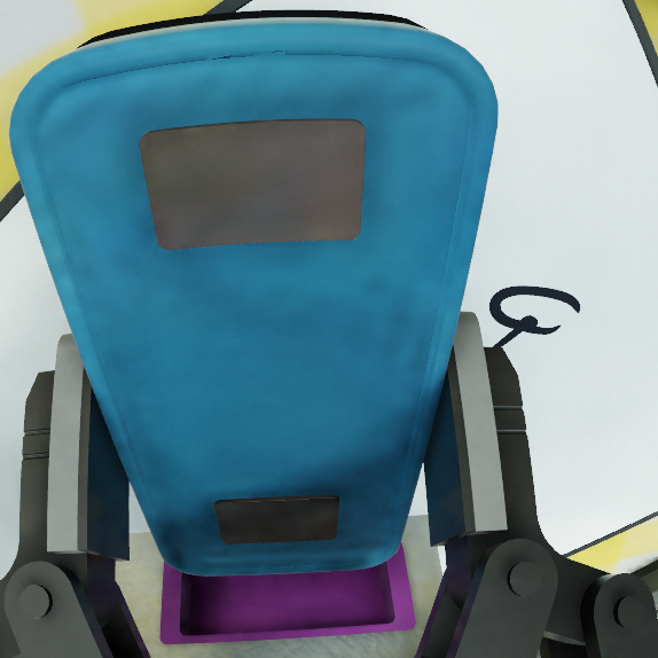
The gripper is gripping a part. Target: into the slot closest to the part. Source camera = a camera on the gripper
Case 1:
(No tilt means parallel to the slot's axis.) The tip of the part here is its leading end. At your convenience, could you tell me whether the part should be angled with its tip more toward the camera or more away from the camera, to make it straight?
Away
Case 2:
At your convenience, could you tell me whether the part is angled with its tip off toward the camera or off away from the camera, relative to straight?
Toward
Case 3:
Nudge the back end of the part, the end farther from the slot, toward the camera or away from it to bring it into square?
Toward the camera
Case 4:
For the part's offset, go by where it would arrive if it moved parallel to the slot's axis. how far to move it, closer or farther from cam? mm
closer, 9.0 mm
